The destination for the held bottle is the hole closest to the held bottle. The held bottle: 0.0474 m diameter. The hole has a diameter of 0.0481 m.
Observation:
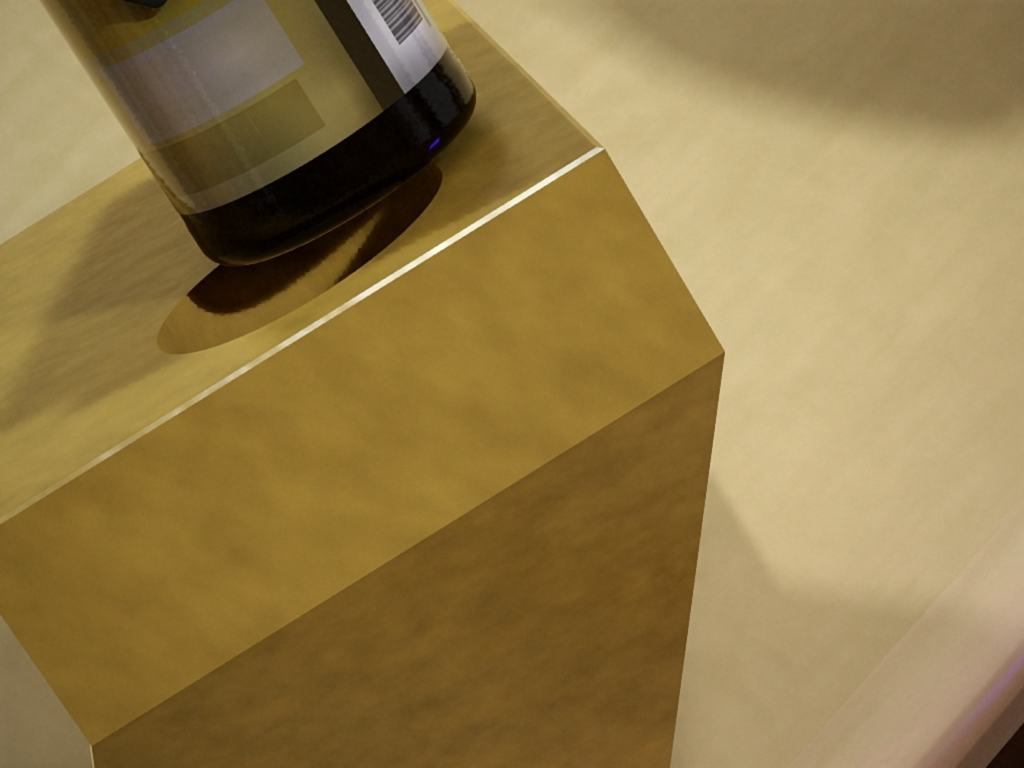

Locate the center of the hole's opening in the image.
(298, 257)
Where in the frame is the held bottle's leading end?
(350, 186)
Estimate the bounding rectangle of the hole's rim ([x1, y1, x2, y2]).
[156, 163, 441, 354]
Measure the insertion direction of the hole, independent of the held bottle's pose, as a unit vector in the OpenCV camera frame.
[0.50, 0.81, 0.31]
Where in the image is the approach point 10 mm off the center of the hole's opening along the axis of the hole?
(262, 199)
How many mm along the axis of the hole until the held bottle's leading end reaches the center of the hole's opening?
0.9 mm
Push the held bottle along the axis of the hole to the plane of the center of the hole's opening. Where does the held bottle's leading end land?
(353, 191)
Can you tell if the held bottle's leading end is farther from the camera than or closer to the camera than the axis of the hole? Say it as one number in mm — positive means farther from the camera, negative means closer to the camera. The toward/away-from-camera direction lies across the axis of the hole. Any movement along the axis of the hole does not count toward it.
16.1
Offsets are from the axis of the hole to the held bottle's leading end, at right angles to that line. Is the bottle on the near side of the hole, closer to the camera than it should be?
No
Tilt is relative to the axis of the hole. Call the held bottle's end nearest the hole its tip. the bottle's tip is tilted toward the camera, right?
yes
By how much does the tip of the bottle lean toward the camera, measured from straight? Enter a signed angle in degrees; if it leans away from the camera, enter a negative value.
2°
